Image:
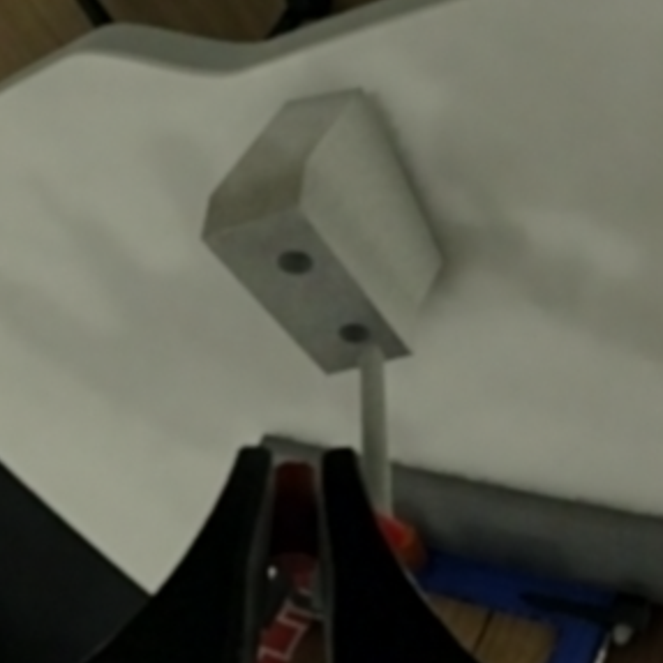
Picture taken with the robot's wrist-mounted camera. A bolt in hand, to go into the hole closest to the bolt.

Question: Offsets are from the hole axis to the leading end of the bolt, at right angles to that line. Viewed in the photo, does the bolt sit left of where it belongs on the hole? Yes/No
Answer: No
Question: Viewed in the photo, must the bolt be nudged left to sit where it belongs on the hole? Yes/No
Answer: Yes
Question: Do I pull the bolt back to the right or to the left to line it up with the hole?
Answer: left
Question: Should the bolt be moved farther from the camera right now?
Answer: Yes
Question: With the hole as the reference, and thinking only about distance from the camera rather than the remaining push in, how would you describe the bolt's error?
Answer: Closer to the camera than the target
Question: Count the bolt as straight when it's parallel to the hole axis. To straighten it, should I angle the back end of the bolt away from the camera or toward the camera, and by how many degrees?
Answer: Away from the camera, 7 degrees
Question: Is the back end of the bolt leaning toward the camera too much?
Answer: Yes
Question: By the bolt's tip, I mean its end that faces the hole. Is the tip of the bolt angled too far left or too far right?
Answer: Too far left
